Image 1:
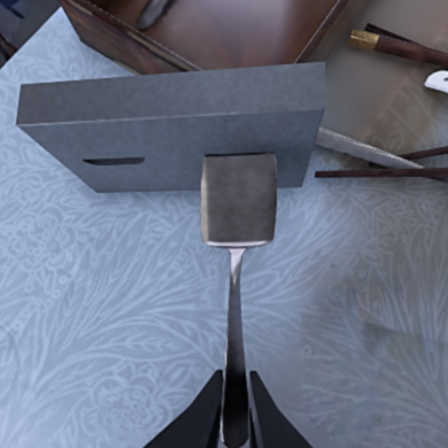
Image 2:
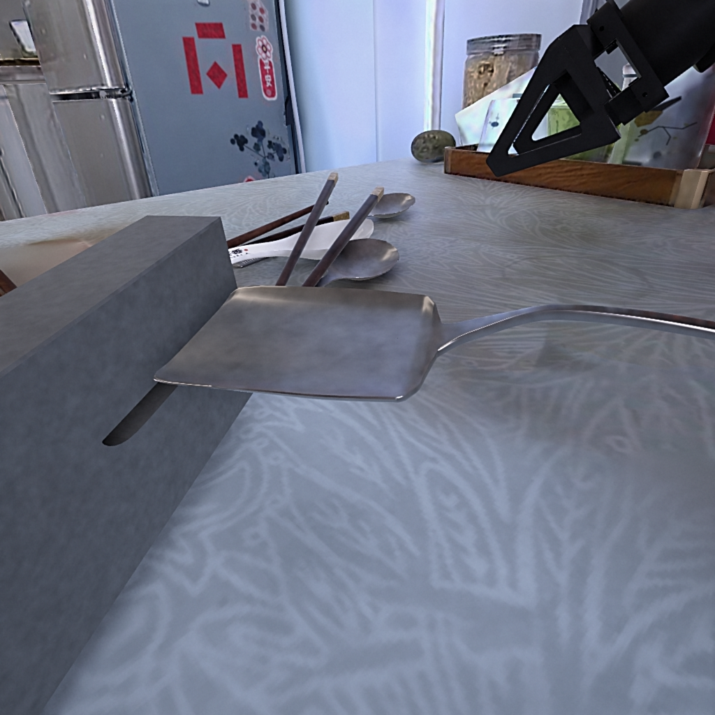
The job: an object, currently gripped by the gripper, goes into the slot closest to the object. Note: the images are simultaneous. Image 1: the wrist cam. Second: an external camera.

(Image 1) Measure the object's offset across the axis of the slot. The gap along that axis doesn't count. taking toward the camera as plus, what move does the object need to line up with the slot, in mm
-16.3 mm
